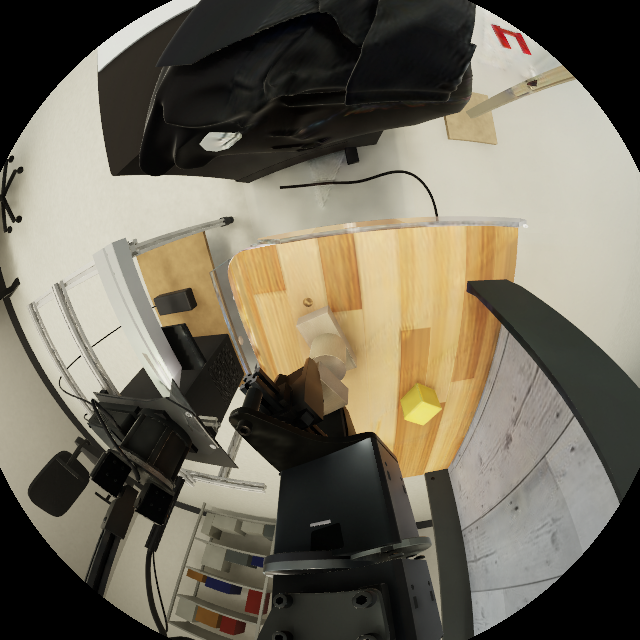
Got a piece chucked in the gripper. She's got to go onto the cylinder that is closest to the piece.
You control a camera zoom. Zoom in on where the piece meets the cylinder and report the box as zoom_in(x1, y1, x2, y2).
zoom_in(240, 310, 360, 430)
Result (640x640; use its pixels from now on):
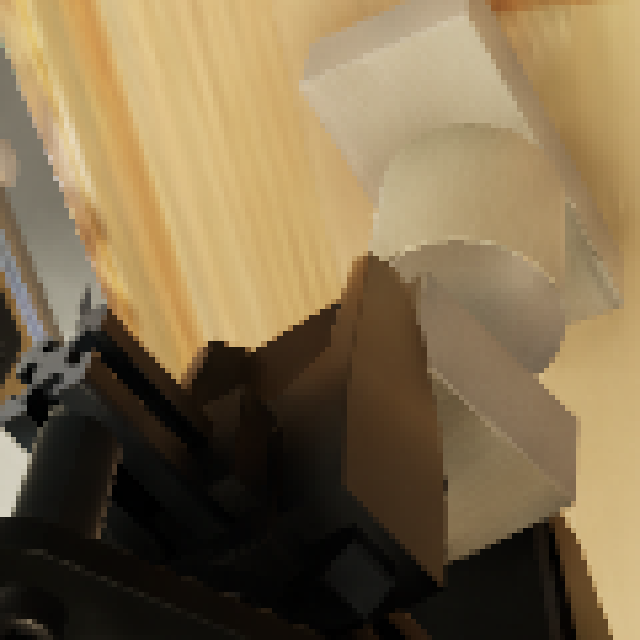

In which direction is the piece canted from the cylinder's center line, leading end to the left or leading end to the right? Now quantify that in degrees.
right, 2°

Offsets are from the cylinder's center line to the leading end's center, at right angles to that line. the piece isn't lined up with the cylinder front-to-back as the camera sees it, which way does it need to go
back, away from the camera

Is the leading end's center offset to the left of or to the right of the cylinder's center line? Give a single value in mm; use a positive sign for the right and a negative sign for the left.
-5

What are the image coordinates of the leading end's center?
(411, 401)

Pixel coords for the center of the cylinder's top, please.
(461, 323)

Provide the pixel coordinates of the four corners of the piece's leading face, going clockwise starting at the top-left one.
(242, 378), (426, 266), (583, 419), (398, 513)

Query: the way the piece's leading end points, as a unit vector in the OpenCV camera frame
[0.11, -0.47, 0.88]

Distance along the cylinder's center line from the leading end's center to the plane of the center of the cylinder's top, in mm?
22 mm

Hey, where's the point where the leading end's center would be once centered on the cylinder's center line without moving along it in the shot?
(451, 432)

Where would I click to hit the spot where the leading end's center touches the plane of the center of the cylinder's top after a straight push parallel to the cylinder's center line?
(425, 293)
